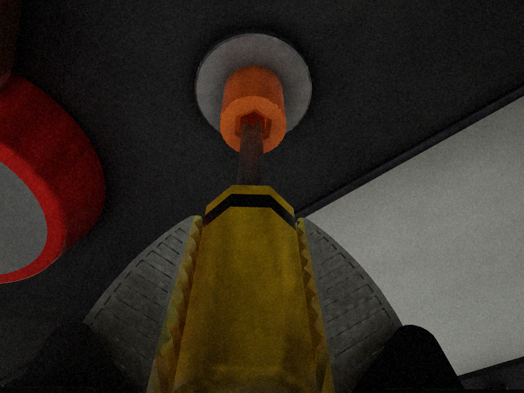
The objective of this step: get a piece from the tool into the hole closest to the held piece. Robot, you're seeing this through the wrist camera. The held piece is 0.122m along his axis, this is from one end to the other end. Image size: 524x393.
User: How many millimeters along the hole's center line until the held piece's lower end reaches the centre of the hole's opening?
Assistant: 2 mm
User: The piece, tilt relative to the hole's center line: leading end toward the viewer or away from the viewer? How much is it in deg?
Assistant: Away, 7 degrees
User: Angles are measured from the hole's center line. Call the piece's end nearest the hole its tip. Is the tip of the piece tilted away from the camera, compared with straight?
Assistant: Yes
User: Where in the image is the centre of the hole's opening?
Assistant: (252, 127)
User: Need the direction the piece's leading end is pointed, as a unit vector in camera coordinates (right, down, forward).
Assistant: [-0.01, -0.53, 0.85]
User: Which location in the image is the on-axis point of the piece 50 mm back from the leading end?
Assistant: (250, 193)
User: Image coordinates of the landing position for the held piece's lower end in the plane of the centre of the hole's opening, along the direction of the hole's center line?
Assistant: (252, 127)
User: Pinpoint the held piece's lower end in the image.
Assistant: (251, 129)
